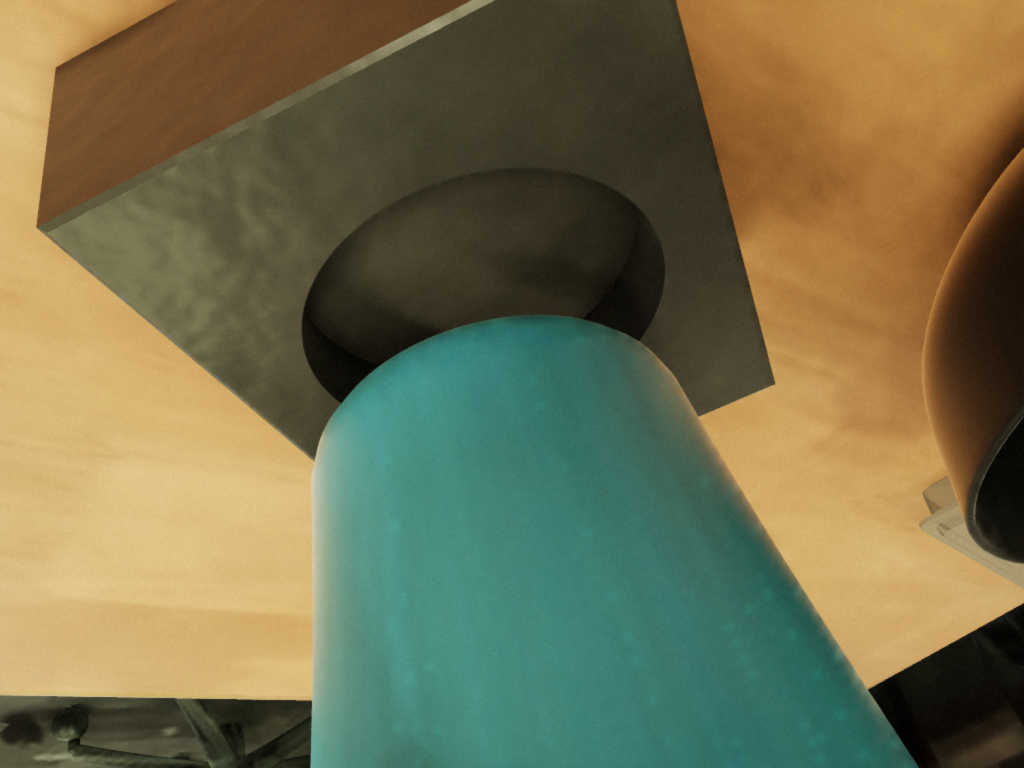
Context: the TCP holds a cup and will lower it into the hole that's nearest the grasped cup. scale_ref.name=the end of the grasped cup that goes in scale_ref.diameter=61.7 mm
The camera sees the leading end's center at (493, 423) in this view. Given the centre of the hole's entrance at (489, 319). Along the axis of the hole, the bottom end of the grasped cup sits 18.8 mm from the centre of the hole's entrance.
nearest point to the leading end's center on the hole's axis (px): (515, 402)
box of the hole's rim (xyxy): [301, 167, 664, 431]
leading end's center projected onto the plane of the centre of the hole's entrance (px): (469, 340)

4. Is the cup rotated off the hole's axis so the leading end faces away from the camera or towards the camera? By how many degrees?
0°
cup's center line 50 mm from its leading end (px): (577, 723)
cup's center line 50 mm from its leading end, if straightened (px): (578, 722)

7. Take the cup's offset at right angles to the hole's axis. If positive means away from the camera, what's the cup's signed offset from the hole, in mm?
+3.9 mm

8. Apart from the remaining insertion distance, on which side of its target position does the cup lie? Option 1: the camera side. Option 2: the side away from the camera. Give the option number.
2

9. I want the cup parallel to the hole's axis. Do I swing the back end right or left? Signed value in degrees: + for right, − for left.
0

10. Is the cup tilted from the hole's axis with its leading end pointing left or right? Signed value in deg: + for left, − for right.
0
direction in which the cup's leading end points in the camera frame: [-0.23, -0.76, 0.60]
